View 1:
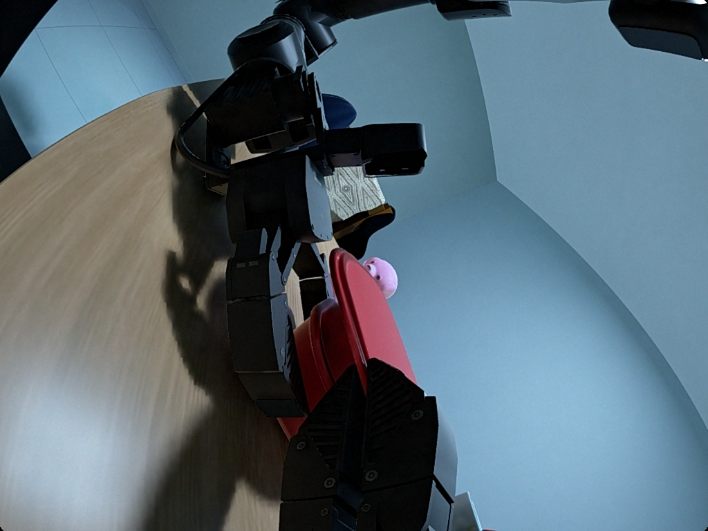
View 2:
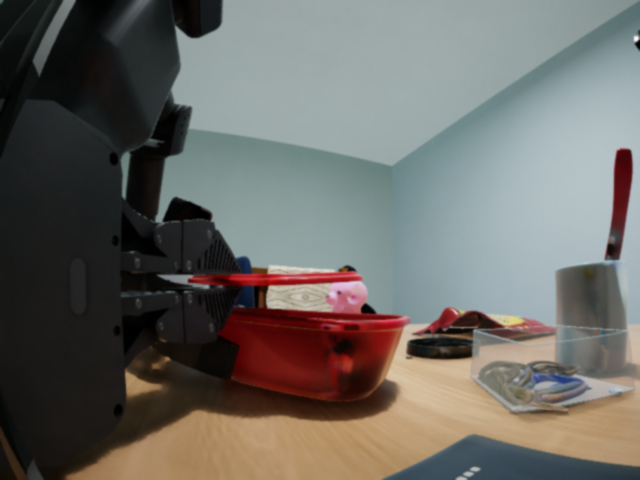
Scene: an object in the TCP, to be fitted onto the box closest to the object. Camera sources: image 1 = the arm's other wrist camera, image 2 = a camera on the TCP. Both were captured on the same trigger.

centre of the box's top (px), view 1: (369, 397)
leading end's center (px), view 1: (382, 354)
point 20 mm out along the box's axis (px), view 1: (394, 388)
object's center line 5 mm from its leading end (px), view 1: (389, 351)
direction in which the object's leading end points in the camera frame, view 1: [-0.88, 0.42, 0.22]
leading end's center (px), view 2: (267, 282)
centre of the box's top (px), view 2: (305, 313)
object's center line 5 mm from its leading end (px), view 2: (267, 276)
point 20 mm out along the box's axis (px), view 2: (306, 288)
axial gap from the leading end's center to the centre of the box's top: 2.4 cm
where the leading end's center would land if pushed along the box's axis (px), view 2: (266, 310)
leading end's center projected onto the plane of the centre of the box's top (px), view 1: (351, 366)
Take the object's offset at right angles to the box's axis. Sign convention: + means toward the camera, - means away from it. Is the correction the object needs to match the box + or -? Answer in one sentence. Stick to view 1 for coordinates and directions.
The correction is -.
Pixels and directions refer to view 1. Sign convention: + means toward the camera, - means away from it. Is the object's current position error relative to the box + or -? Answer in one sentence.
The error is +.
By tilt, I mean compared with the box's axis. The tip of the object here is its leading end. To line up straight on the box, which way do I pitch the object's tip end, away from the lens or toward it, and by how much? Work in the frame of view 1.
Toward the lens, 6.7°
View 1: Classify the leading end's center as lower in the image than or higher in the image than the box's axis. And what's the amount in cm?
2.6 cm higher
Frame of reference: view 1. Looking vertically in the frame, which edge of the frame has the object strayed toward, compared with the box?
The top edge
